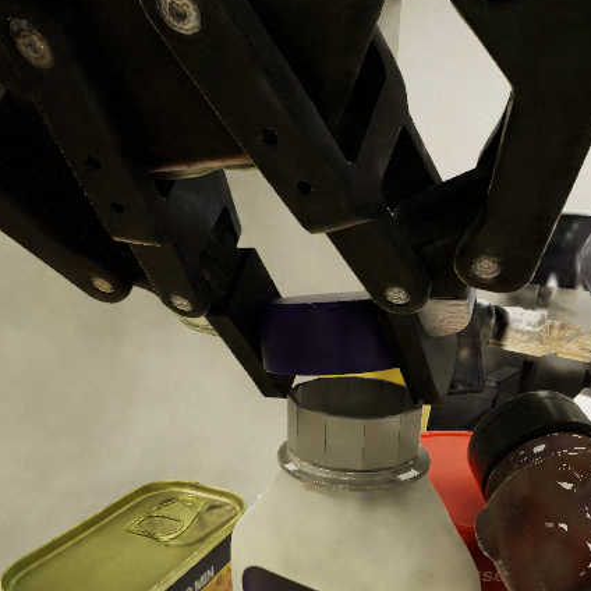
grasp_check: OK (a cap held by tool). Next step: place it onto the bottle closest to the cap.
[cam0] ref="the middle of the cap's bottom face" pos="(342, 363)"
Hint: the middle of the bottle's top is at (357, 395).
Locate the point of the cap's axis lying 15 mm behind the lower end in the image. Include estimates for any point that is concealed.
(338, 304)
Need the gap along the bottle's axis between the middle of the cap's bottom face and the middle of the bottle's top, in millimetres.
6 mm
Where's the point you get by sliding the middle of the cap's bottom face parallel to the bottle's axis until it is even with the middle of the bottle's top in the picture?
(341, 386)
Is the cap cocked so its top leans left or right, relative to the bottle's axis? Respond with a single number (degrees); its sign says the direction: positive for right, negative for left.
-6
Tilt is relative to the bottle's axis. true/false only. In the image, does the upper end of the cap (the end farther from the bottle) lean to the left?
true
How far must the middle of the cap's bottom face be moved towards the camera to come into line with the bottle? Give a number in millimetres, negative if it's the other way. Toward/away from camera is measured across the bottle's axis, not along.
7
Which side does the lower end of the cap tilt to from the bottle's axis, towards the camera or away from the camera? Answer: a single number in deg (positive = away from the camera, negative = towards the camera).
-6
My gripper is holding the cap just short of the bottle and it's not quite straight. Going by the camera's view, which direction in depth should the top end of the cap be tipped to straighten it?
Toward the camera
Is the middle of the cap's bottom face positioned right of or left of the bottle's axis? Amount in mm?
left, 4 mm
